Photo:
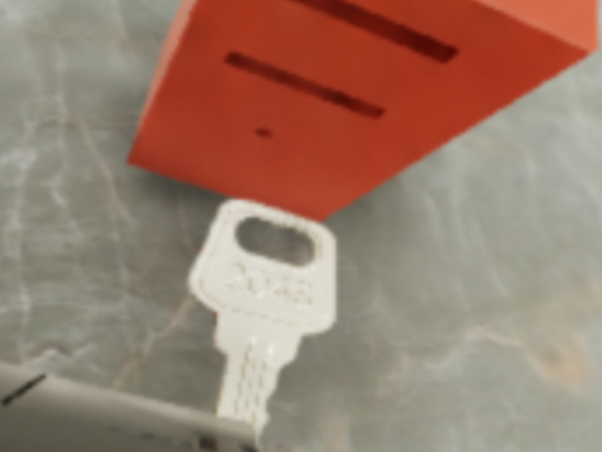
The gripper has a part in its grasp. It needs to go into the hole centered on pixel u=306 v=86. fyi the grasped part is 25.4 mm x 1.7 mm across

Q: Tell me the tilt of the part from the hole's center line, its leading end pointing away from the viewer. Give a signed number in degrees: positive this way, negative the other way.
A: 0
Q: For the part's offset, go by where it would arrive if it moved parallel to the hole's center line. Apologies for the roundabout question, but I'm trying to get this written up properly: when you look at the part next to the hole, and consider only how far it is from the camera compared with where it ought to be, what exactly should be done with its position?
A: Move it closer to the camera
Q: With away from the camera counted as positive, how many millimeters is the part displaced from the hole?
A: 13.4 mm
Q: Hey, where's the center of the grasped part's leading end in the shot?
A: [281, 212]
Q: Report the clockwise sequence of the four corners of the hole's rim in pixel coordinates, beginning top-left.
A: [230, 50], [387, 110], [375, 119], [223, 62]
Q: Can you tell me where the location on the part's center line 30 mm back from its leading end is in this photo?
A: [243, 394]
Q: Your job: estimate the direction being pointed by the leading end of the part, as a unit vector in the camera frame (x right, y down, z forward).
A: [0.18, -0.90, 0.40]
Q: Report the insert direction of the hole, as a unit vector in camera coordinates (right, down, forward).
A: [0.18, -0.90, 0.40]
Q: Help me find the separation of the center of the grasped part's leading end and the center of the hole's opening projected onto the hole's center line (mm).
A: 17.2 mm
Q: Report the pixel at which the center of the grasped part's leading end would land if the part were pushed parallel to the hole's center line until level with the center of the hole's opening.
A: [300, 124]
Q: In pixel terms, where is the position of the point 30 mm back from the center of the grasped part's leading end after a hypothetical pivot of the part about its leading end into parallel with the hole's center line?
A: [243, 394]
